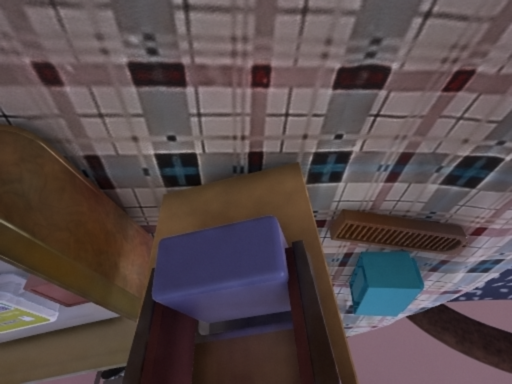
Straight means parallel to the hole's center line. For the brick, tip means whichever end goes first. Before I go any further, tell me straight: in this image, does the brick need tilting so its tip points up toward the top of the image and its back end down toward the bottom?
No
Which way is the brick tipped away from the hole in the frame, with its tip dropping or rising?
rising
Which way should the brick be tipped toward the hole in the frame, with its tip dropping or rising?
dropping
